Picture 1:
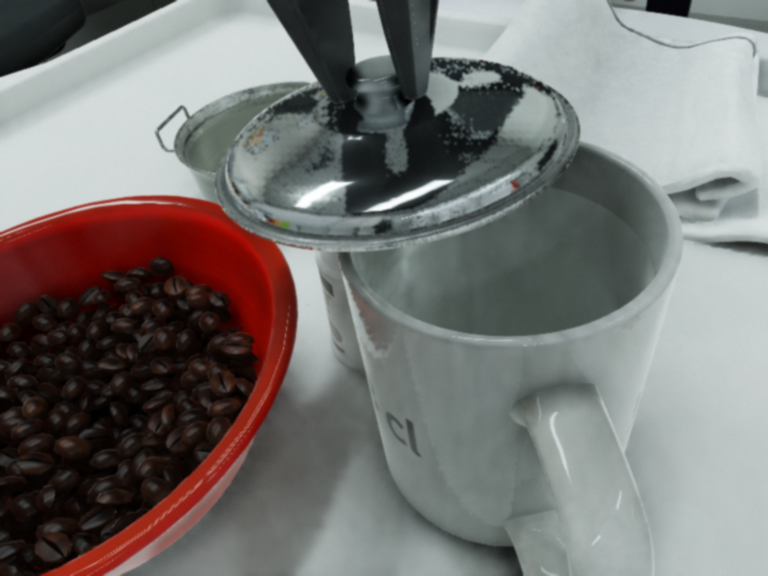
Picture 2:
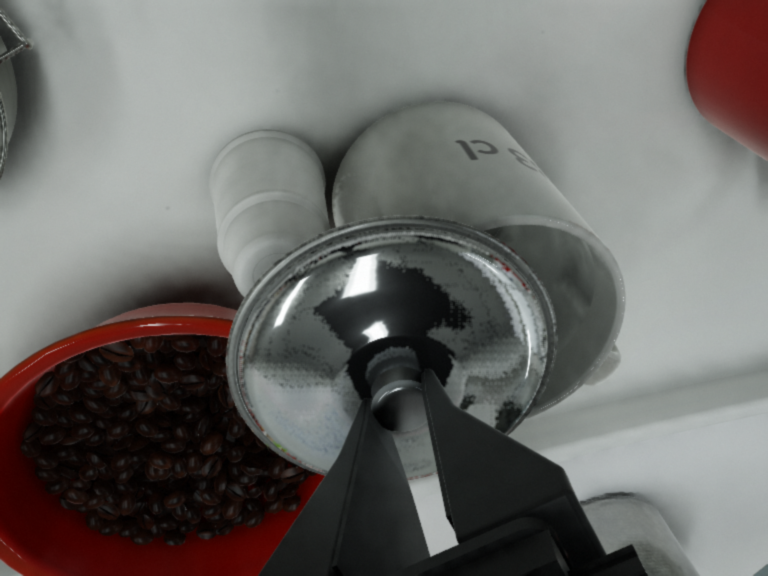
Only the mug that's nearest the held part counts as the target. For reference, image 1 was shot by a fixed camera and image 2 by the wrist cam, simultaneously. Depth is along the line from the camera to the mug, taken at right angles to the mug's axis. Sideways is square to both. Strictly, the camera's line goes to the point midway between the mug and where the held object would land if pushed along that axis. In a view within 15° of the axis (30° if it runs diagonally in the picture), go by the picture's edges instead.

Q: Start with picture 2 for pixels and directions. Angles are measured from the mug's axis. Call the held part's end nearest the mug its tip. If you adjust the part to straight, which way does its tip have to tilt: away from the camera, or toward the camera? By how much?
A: Toward the camera, 2 degrees

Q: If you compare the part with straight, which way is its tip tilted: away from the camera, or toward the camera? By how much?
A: Away from the camera, 2 degrees

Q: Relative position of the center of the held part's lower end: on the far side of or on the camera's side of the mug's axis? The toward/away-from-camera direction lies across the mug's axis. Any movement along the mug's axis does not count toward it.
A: camera's side

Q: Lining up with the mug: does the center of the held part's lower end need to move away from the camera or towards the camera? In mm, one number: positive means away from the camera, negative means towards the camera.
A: +13.7

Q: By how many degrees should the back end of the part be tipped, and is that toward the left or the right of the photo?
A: 4°, toward the right.

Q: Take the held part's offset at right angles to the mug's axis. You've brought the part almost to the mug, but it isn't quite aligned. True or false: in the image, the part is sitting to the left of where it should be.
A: True

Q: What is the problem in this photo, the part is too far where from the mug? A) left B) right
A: A
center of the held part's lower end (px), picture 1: [391, 144]
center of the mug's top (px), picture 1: [502, 214]
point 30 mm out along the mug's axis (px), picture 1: [506, 98]
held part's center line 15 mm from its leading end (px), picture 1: [382, 89]
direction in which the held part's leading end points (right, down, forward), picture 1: [0.17, 0.75, 0.64]
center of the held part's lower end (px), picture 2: [394, 361]
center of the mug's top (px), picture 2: [502, 333]
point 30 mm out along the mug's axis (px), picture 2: [539, 398]
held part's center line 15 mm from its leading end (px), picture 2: [401, 396]
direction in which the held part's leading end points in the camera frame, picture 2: [-0.11, -0.53, 0.84]
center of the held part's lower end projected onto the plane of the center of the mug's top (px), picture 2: [389, 345]
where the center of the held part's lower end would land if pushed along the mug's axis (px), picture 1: [394, 169]

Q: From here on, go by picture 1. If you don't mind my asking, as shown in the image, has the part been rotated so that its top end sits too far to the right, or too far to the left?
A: Its top end sits 3° too far to the left.

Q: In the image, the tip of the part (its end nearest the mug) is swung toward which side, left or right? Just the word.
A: right
